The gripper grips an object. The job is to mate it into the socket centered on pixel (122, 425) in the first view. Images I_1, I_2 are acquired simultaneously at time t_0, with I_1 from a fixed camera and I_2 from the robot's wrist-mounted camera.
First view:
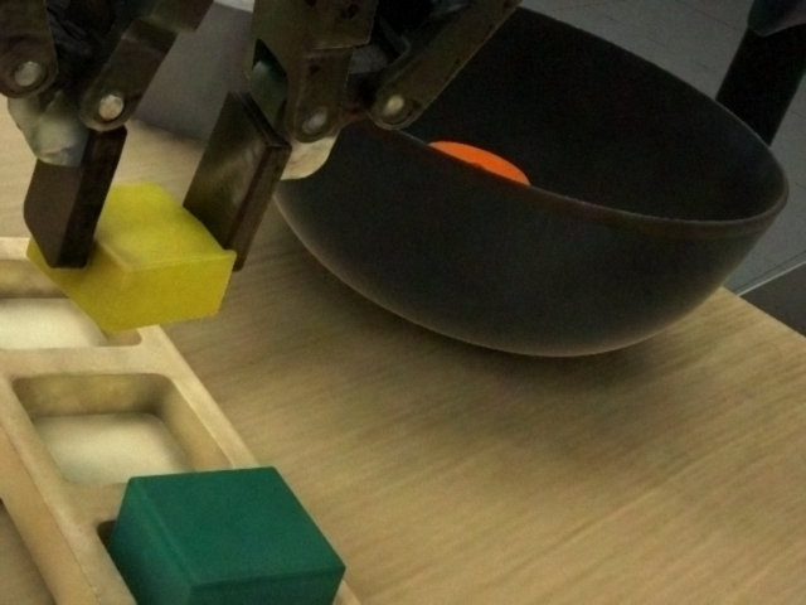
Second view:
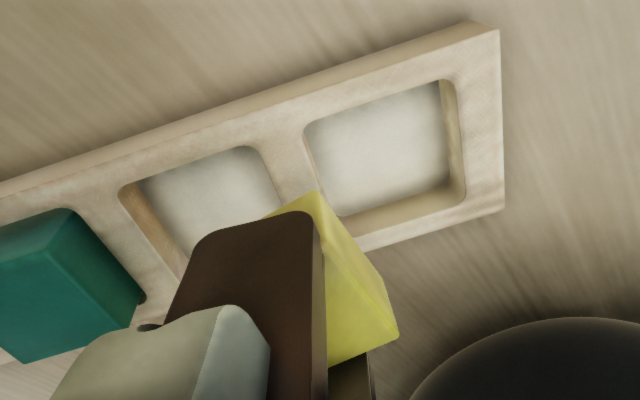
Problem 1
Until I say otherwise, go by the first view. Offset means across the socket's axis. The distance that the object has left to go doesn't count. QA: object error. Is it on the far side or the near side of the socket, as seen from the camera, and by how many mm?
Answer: Far side, 18.6 mm
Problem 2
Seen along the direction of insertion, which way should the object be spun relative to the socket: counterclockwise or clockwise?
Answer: It should be spun clockwise.
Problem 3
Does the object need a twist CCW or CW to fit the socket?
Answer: It needs a 14° twist CW.
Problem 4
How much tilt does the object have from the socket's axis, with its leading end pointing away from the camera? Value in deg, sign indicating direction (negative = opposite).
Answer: 1
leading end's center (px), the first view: (121, 286)
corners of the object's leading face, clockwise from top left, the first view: (22, 255), (135, 241), (218, 316), (105, 336)
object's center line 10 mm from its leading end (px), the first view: (133, 248)
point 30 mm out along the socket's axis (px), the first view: (155, 311)
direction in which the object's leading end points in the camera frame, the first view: [-0.34, 0.83, 0.45]
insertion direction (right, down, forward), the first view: [-0.31, 0.84, 0.44]
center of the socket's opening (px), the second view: (215, 224)
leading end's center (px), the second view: (291, 267)
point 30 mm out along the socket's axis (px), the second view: (199, 309)
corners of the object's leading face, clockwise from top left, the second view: (188, 256), (315, 185), (383, 278), (272, 330)
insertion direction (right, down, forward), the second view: [-0.11, -0.55, 0.83]
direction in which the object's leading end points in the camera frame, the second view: [-0.09, -0.57, 0.82]
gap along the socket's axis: 23.6 mm
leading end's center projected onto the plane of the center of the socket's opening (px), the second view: (286, 208)
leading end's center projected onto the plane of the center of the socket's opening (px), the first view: (97, 372)
